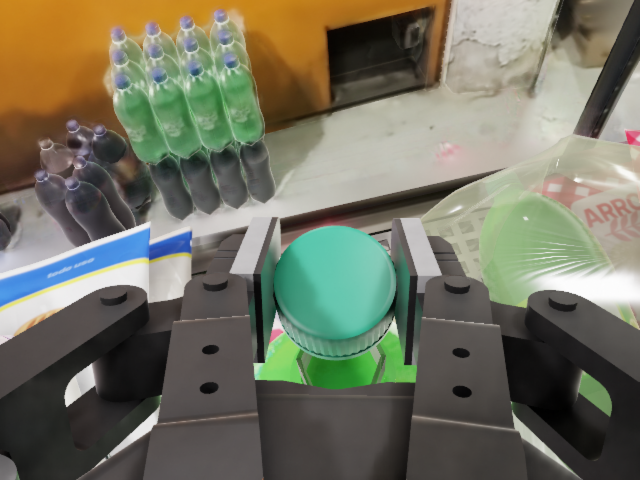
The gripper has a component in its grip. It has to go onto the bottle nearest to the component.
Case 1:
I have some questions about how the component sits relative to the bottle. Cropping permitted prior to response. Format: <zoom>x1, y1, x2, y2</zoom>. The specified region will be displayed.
<zoom>190, 180, 450, 440</zoom>
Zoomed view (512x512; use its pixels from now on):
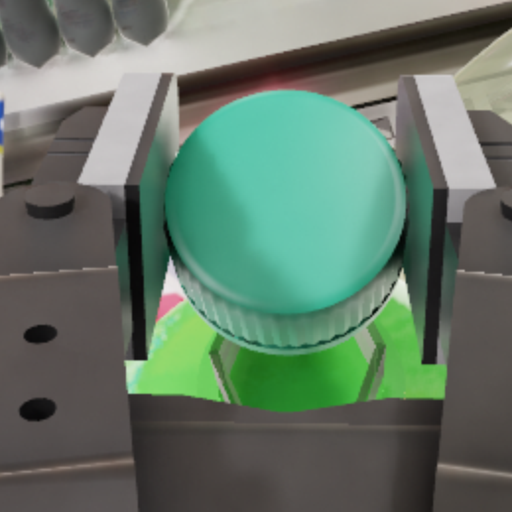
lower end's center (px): (288, 240)
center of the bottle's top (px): (297, 348)
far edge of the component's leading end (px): (278, 136)
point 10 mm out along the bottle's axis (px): (295, 321)
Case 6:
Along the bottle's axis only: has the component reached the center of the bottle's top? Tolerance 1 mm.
no
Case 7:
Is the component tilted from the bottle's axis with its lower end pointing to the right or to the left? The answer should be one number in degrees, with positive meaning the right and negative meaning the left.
0
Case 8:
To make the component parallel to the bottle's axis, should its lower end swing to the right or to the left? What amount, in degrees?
0°
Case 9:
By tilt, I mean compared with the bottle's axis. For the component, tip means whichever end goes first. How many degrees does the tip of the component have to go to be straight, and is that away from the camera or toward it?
6°, toward the camera
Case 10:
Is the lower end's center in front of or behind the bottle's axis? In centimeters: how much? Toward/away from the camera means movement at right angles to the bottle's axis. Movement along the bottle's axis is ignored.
behind, 0.71 cm
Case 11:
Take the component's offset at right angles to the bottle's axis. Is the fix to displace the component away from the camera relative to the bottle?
No
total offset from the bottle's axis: 0.71 cm
